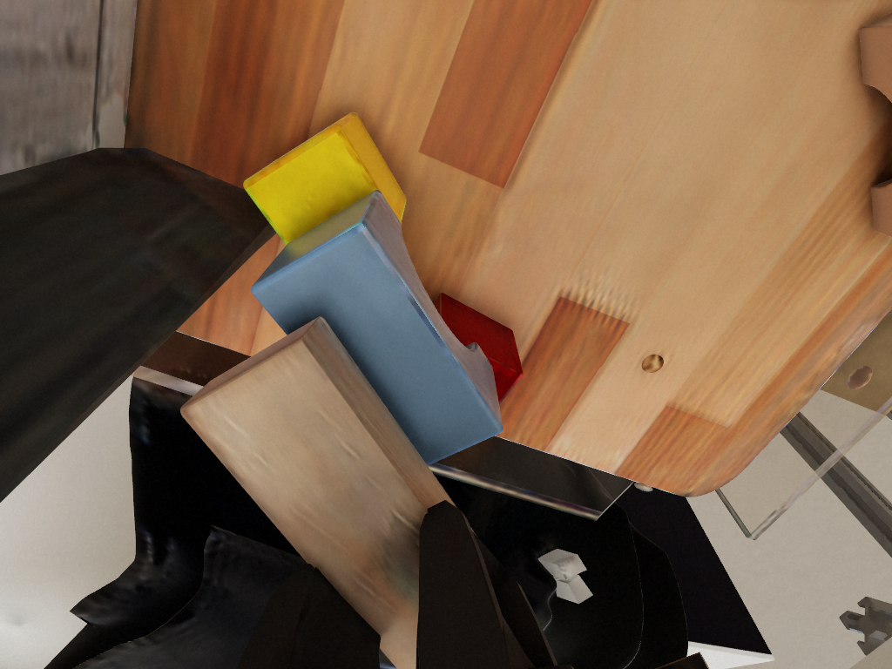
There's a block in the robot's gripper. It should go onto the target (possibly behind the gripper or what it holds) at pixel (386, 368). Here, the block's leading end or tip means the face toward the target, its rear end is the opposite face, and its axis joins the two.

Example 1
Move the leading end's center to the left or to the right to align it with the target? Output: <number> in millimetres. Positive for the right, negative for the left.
-3.9
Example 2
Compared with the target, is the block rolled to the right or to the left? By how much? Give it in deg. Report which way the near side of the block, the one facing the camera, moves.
left, 1 deg
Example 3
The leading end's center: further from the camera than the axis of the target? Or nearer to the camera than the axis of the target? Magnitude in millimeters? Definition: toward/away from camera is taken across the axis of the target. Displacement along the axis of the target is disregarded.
further, 29.2 mm
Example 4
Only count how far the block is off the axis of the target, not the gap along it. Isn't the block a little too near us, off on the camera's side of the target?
No
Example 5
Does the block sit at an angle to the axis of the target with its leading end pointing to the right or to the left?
right
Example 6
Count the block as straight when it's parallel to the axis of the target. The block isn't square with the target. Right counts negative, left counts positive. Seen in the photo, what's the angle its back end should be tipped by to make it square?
-4°
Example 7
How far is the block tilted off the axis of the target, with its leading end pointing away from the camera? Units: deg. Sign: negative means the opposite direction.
9
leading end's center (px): (384, 503)
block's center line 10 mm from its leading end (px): (377, 534)
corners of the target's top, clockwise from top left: (244, 290), (363, 219), (506, 434), (404, 479)
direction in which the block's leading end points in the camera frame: [0.03, -0.33, 0.94]
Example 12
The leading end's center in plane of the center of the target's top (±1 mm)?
no
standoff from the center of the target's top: 12.4 mm
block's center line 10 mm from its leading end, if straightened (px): (380, 540)
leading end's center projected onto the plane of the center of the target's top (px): (389, 465)
